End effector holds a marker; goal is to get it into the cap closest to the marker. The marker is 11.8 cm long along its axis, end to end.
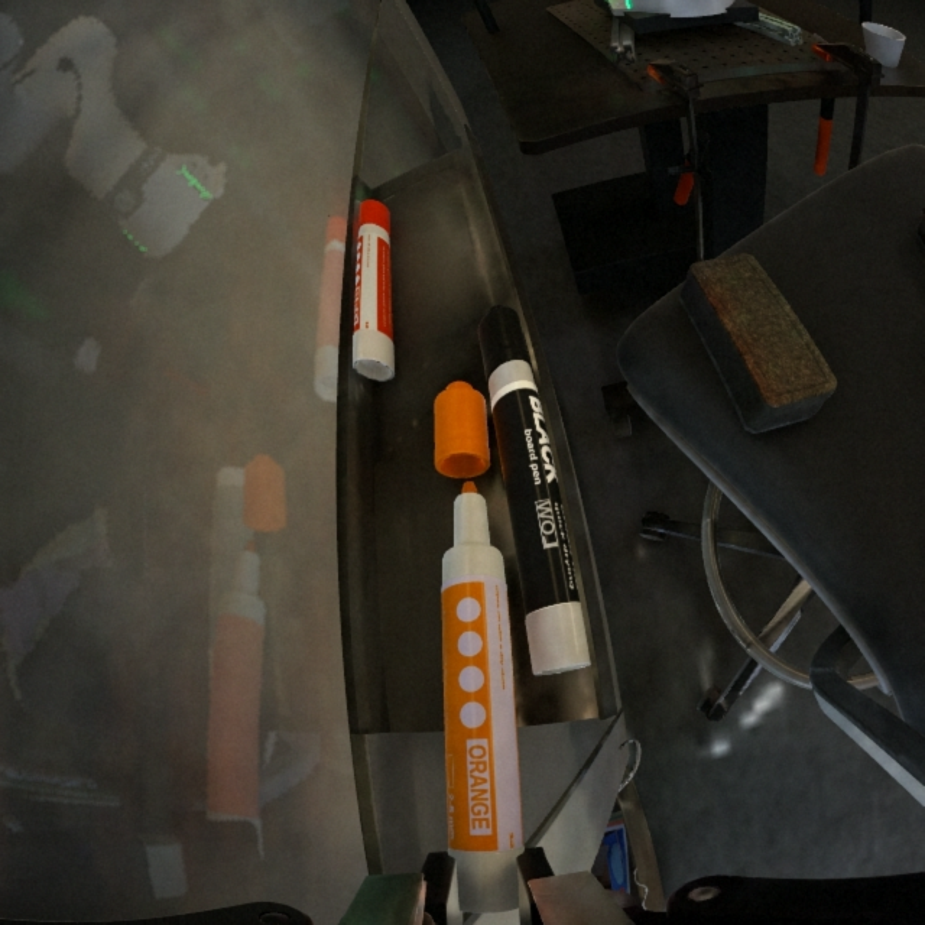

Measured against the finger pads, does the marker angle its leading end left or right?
Right
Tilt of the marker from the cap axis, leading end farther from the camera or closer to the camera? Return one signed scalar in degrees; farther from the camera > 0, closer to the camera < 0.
10
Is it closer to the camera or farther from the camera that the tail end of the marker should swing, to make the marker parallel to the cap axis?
Farther
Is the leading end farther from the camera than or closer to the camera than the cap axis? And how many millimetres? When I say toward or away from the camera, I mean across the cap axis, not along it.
5 mm closer
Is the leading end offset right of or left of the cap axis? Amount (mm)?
2 mm right
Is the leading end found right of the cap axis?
Yes
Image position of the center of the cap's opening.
[462, 466]
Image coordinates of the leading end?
[468, 482]
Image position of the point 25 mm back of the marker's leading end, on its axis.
[471, 556]
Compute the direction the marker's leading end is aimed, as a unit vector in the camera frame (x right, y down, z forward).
[-0.02, -0.78, 0.62]
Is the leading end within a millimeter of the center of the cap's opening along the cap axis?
No
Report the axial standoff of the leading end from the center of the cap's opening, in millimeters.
8
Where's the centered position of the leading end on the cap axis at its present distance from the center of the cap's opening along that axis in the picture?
[463, 489]
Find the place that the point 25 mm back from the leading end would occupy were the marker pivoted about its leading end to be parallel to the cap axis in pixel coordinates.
[471, 562]
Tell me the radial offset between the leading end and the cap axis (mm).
5
